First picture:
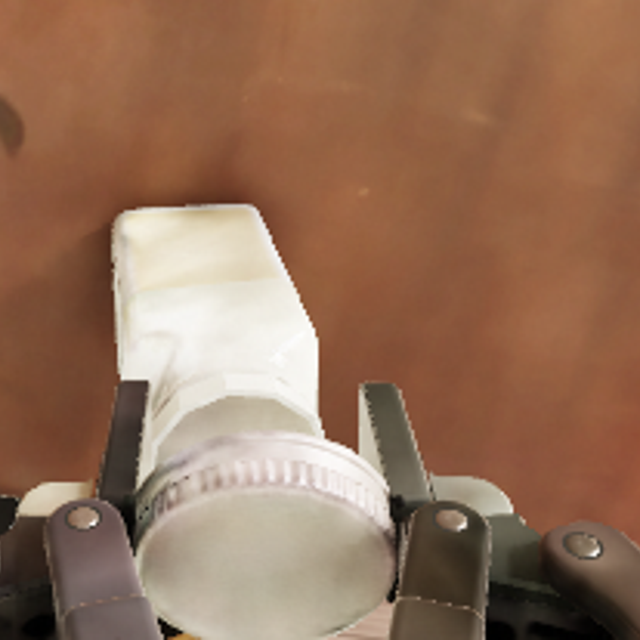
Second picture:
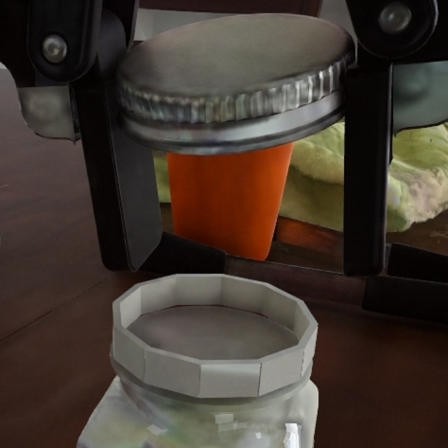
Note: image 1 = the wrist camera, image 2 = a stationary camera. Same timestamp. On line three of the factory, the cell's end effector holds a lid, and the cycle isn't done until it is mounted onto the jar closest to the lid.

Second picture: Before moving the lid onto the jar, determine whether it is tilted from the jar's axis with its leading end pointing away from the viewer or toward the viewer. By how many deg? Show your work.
If it were straight, the lid would be seen about 81° from end-on
It's seen about 68° from end-on
Its tail end leans 81 - 68 = 13° toward the viewer, so its leading end points away from the viewer
Answer: Away, 13°

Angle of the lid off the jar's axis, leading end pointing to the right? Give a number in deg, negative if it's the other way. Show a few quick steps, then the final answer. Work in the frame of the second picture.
Leading end at (234, 102)
10 mm back along its center line: (230, 49)
If it were straight, that would be at (238, 46)
The difference has a component of 8.2 px to the left
At about 5.59 px/mm, that's 8.2 / 5.59 = 1.5 mm
Its tail end leans asin(1.5 / 10) = 9° that way, so its leading end points to the right
Answer: +9

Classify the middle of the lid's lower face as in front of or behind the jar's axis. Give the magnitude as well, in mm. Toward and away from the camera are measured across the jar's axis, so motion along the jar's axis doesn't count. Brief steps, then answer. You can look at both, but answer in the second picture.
The second picture: leading end at (234, 102), jar at (212, 312)
The first picture: leading end at (261, 521), jar at (238, 471)
Let g be the gap along the axis, d the offset away from the second picture's camera, and s the offset to the right in the second picture
s ≈ 1.4 mm
In the second picture it looks 39.4 mm out along the axis: 0.9 g + 0.44 d = 39.4
In the first picture it looks 8.7 mm out along the axis: 0.57 g - 0.82 d + 0.01 s = 8.7
Solving: g = 36.5 mm, d = 14.8 mm
Answer: Behind, 14.8 mm
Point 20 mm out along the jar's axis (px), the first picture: (254, 533)
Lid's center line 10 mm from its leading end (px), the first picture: (265, 572)
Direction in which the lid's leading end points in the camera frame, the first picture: [0.00, -0.57, 0.82]
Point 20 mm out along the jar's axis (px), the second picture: (219, 210)
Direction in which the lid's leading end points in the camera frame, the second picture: [0.15, 0.80, 0.57]
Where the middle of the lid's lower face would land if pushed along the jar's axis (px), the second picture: (222, 281)
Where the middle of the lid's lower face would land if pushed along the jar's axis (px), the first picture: (231, 407)
